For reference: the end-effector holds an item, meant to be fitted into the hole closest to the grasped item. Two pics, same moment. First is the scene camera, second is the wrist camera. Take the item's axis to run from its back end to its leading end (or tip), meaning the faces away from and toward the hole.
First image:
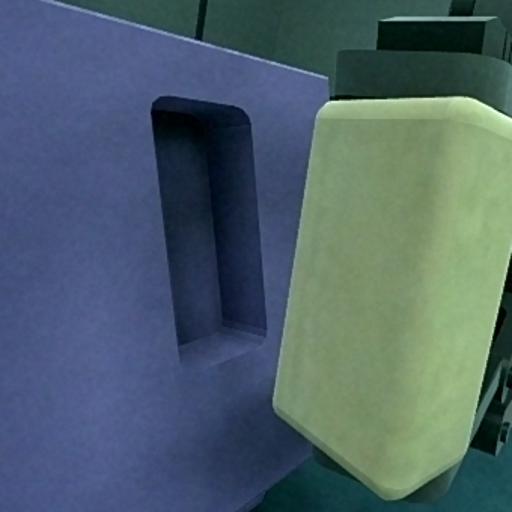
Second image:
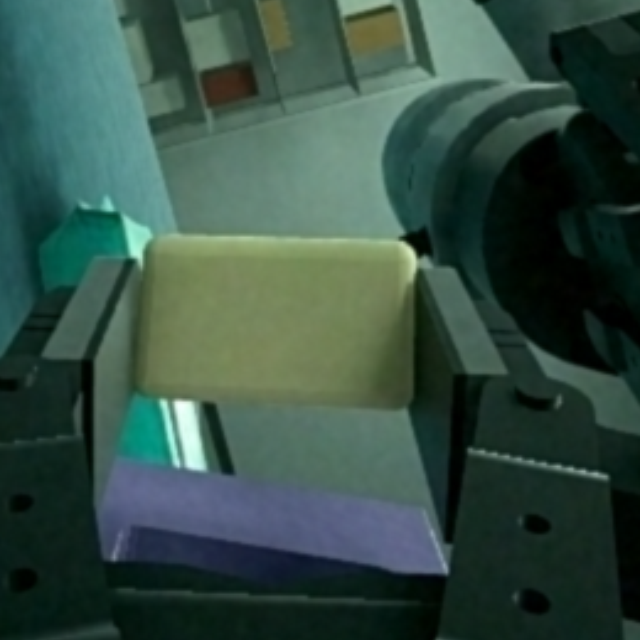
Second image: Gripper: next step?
Swing the item's back end 8.9° to the right and 9.0° toward the viewer, pivoting on its leading end. Turn it 7.9° anticlockwise, as seen from its back end. Move the item 2 mm to the right. Then push it straight in.

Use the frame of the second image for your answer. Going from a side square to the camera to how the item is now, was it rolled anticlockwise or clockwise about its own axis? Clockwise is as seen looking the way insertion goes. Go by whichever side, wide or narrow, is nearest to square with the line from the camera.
clockwise

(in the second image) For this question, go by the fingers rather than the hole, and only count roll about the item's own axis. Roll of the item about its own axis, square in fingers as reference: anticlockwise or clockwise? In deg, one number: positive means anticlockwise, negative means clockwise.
-6.2
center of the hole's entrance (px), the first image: (217,236)
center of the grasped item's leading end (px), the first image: (332,262)
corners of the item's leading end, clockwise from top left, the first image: (311,97), (394,126), (347,386), (264,411)
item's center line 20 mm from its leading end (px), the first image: (439,306)
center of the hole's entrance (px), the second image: (259,574)
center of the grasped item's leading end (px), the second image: (273,399)
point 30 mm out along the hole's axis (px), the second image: (290,380)
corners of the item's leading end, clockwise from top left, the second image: (129,401), (151,385), (408,396), (412,414)
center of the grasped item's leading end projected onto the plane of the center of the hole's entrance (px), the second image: (245,572)
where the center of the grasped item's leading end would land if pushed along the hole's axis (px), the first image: (219,249)
